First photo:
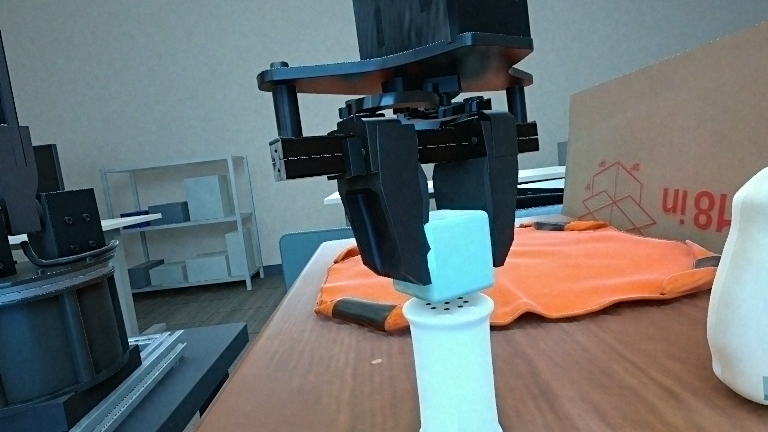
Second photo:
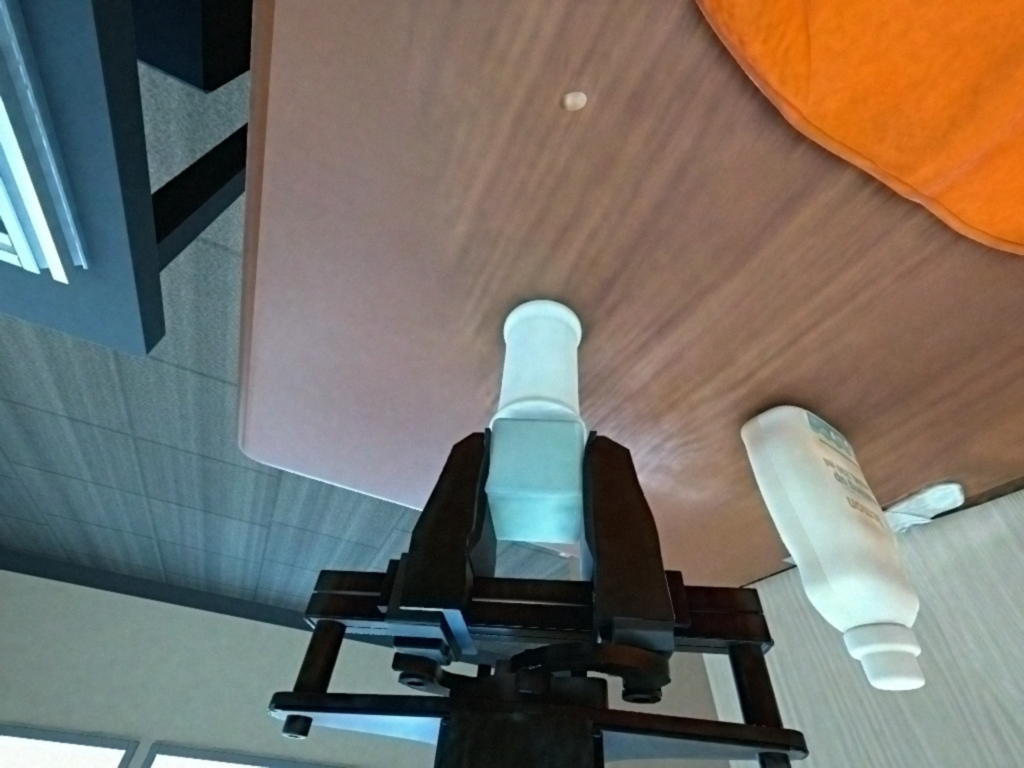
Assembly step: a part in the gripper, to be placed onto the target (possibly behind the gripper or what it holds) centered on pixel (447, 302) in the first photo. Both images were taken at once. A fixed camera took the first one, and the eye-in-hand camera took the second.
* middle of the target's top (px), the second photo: (537, 436)
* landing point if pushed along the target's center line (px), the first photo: (444, 301)
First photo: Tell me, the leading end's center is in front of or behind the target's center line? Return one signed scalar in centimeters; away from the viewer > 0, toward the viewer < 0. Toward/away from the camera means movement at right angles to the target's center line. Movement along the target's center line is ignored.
0.17
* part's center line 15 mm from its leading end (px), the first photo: (438, 245)
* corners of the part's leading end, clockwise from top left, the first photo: (391, 291), (450, 276), (497, 287), (433, 307)
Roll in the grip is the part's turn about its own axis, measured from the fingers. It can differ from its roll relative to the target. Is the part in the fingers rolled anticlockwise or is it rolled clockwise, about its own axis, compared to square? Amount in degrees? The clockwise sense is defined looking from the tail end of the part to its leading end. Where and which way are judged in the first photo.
3 degrees clockwise
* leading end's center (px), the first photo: (442, 289)
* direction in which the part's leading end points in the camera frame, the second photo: [0.07, -0.72, 0.69]
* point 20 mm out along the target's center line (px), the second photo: (534, 495)
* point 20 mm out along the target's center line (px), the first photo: (440, 242)
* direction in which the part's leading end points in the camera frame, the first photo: [0.12, 0.99, 0.10]
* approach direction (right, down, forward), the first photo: [0.11, 0.99, 0.11]
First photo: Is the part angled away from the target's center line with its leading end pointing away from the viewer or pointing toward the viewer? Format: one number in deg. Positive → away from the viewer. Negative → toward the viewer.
-1
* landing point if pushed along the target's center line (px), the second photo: (538, 432)
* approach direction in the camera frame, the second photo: [0.08, -0.73, 0.68]
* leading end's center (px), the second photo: (537, 443)
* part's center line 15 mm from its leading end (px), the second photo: (535, 488)
